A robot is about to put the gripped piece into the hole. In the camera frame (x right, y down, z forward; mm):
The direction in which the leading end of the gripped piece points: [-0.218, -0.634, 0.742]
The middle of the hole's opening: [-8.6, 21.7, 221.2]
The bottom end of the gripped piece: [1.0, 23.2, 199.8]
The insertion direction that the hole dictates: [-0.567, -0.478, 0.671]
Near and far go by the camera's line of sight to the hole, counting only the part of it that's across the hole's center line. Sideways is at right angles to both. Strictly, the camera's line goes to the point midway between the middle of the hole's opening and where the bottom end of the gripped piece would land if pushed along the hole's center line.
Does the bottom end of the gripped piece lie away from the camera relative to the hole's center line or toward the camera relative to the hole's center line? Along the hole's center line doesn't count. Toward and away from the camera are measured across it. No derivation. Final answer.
toward

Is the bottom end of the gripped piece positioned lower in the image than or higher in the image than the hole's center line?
higher

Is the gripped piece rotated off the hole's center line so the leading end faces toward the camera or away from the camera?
away

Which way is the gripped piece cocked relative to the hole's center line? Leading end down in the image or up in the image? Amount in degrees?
21° up
